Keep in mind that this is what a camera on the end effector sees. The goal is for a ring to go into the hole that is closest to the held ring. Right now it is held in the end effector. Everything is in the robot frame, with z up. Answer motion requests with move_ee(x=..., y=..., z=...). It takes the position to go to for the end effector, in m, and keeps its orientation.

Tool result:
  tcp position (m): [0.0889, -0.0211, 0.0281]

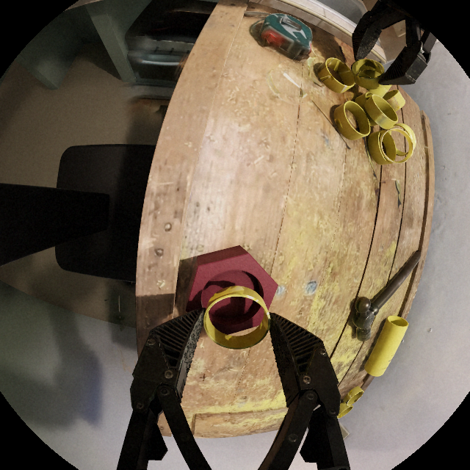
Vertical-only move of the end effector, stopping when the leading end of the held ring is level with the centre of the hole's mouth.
move_ee(x=0.0889, y=-0.0211, z=0.0180)

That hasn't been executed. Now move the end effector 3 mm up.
move_ee(x=0.0889, y=-0.0211, z=0.0311)
